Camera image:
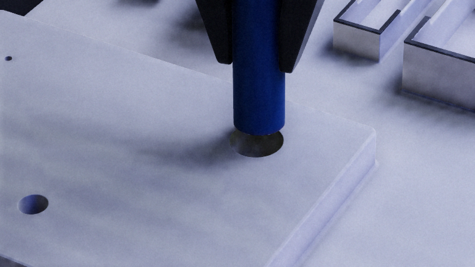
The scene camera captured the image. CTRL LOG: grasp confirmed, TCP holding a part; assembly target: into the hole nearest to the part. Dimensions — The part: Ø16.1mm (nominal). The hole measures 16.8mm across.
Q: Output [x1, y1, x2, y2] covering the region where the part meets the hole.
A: [130, 0, 360, 230]
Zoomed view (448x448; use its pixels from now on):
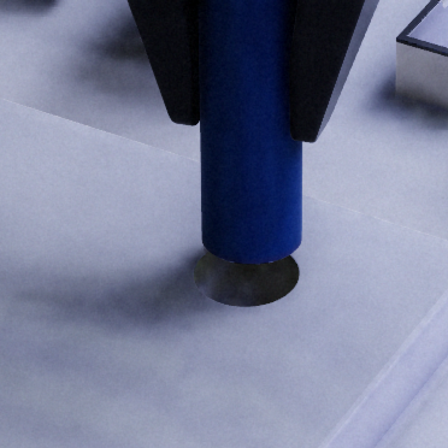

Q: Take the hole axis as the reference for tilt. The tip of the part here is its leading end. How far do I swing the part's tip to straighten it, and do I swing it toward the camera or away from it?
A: 6°, away from the camera

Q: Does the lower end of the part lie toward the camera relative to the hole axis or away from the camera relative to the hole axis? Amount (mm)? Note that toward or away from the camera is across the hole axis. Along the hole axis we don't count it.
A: Away, 3.0 mm

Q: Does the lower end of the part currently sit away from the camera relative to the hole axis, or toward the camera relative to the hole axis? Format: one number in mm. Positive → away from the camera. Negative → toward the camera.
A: +3.0

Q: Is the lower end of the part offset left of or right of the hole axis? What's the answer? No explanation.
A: Right

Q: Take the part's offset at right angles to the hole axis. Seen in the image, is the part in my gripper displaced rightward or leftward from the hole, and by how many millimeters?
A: Rightward, 1.0 mm
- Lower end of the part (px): [251, 240]
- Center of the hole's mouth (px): [246, 273]
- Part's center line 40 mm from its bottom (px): [250, 17]
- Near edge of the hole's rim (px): [247, 306]
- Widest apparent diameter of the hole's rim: 103 px
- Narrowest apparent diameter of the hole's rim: 64 px
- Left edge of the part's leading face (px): [201, 240]
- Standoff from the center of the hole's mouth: 4.4 mm
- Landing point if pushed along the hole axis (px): [252, 261]
